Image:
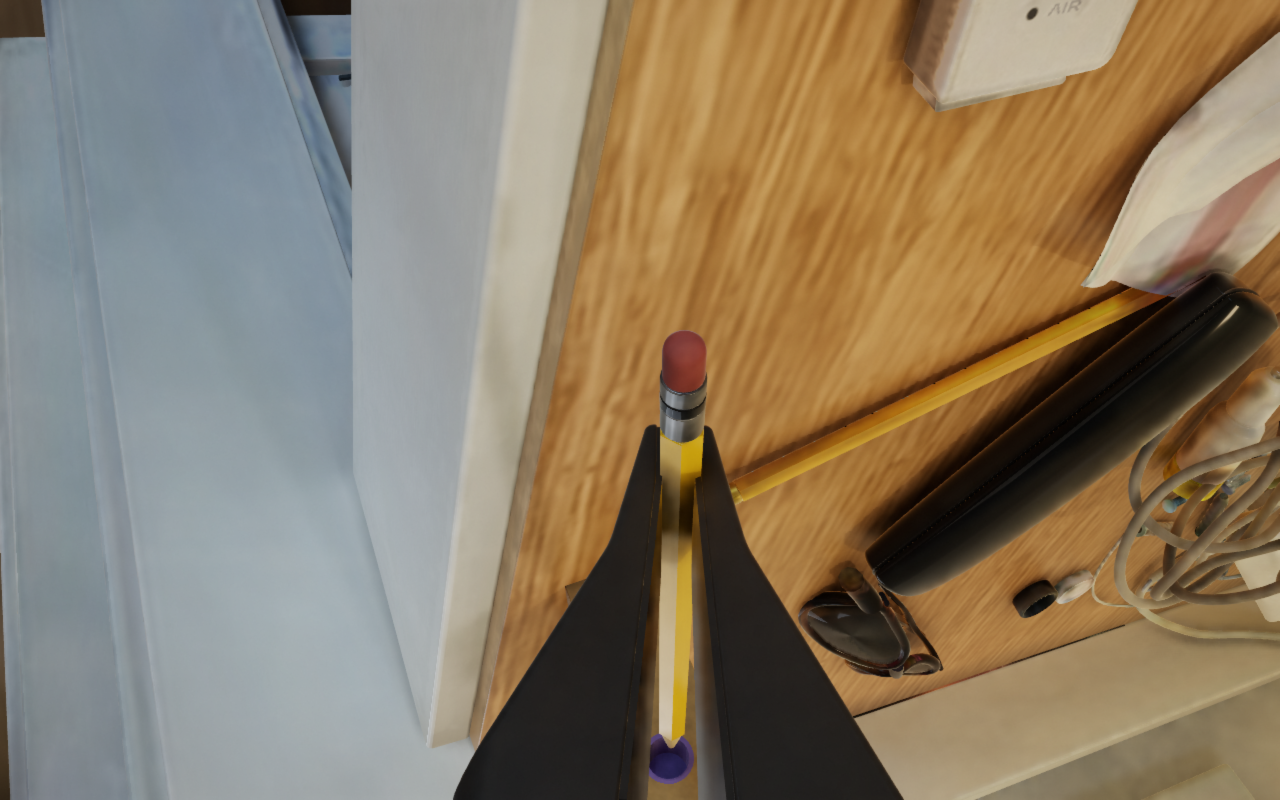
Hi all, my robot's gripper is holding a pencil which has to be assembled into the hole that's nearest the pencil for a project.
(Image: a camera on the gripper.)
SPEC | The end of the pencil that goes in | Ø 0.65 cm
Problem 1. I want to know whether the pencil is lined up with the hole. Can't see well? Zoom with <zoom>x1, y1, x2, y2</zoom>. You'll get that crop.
<zoom>610, 650, 760, 800</zoom>
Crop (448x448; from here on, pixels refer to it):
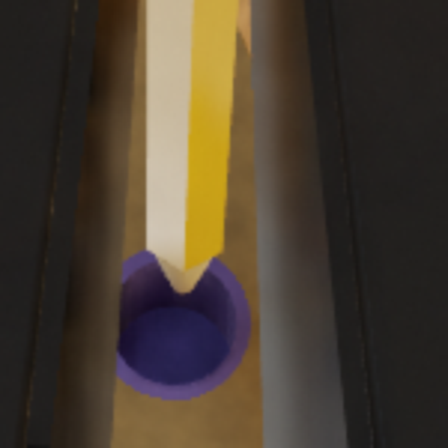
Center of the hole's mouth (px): (173, 321)
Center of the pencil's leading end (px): (182, 281)
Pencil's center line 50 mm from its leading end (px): (189, 82)
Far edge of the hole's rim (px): (174, 258)
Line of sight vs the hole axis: 18 deg
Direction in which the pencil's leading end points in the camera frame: [0.01, 0.58, 0.81]
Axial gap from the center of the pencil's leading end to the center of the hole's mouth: 18.0 mm
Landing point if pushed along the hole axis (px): (181, 346)
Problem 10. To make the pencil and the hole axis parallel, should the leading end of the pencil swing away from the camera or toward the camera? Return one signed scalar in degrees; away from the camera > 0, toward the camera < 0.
-2
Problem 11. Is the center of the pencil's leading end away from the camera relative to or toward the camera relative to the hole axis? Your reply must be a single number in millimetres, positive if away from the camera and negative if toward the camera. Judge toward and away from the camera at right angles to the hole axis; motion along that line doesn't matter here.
-2.4
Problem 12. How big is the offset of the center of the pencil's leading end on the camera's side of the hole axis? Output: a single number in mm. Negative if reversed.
2.4
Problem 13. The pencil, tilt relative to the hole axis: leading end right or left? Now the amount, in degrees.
0 deg
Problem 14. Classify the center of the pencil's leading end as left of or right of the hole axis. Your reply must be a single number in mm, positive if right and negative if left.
0.8
